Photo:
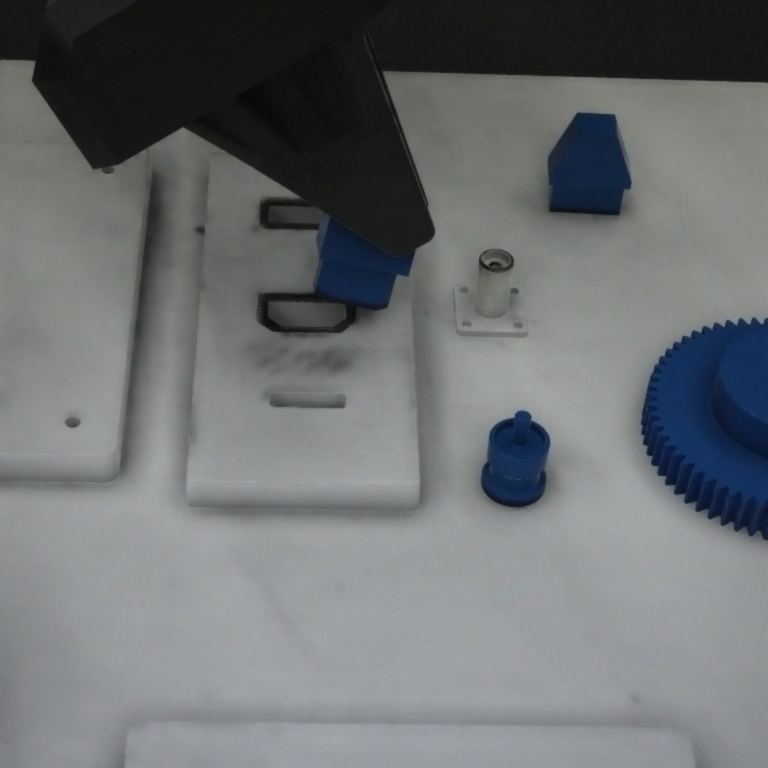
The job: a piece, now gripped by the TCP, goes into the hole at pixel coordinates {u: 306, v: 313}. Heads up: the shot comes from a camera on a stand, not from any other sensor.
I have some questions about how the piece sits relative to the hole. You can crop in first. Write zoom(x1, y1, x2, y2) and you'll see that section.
zoom(240, 150, 560, 470)
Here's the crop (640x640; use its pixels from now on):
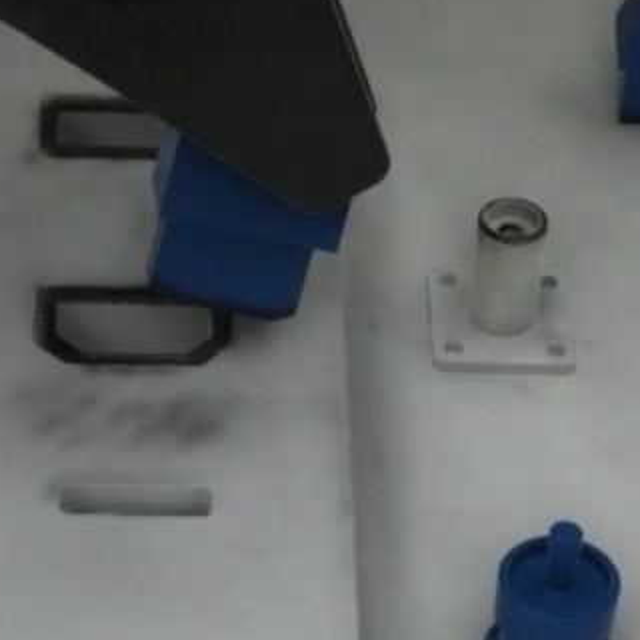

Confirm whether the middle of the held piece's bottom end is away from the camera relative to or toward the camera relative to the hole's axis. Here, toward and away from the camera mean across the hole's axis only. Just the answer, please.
toward

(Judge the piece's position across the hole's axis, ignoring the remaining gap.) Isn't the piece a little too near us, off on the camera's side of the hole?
Yes

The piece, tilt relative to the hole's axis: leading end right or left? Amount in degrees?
left, 12°

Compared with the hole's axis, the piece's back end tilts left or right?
right

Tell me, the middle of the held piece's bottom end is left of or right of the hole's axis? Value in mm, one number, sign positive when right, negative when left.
10.1

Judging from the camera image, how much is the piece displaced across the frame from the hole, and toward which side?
10.1 mm toward the right

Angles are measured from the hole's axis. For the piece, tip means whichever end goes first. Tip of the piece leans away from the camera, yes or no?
No

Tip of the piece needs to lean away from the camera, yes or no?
Yes

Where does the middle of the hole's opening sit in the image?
[133, 327]

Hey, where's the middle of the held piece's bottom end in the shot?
[221, 297]

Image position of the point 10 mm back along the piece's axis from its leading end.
[242, 219]

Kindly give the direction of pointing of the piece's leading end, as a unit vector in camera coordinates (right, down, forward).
[-0.25, 0.87, 0.42]

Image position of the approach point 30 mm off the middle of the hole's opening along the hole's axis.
[139, 129]

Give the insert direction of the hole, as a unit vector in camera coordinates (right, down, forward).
[-0.05, 0.71, 0.70]

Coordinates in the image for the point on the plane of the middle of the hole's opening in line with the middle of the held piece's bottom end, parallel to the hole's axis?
[218, 347]

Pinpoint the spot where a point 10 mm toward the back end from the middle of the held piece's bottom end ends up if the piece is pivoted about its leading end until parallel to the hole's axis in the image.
[224, 231]
